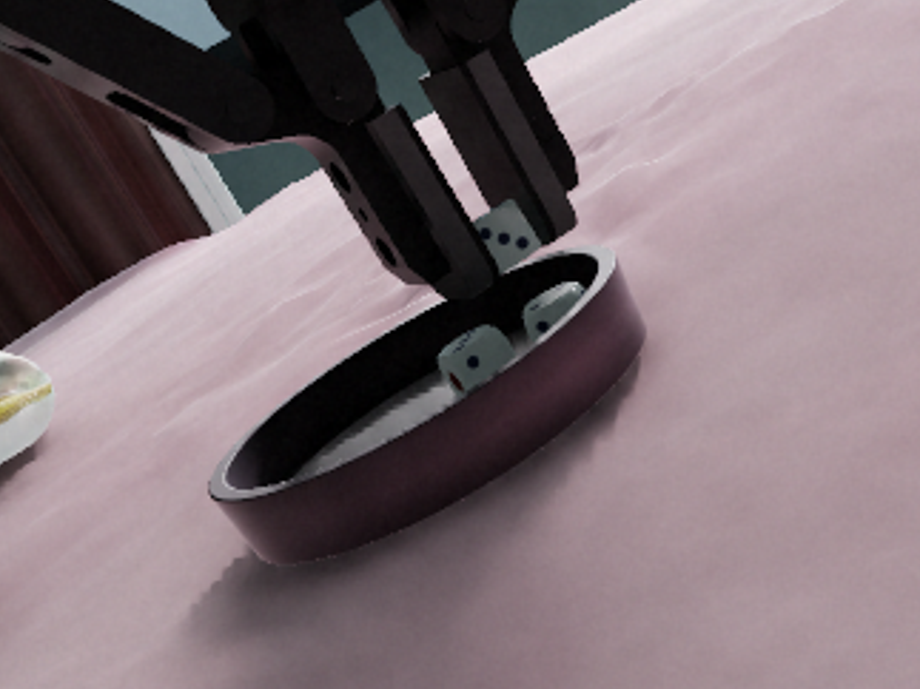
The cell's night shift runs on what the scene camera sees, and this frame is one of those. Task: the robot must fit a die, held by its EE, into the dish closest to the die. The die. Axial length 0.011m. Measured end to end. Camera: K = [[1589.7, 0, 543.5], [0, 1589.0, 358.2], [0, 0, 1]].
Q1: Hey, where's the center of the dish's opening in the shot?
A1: [409, 365]

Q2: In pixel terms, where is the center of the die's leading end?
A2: [518, 261]

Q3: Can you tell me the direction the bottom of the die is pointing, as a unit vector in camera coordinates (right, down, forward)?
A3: [0.54, 0.83, 0.13]

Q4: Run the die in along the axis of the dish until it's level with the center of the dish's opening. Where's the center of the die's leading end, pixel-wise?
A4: [527, 277]

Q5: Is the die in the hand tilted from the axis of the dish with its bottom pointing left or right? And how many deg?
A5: Right, 3°

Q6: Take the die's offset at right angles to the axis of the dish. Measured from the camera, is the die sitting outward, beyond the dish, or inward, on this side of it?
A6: Outward

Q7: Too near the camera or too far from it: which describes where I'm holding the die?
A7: Too far from it.

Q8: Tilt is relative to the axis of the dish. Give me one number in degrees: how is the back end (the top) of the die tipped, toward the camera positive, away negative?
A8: -7°

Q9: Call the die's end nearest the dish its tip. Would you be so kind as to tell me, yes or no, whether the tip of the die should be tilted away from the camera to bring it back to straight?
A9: Yes

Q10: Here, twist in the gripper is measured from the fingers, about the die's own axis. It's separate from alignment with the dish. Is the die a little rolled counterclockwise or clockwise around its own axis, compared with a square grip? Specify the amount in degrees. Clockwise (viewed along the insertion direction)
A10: Clockwise, 20°

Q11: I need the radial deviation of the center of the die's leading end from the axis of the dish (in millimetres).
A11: 31 mm
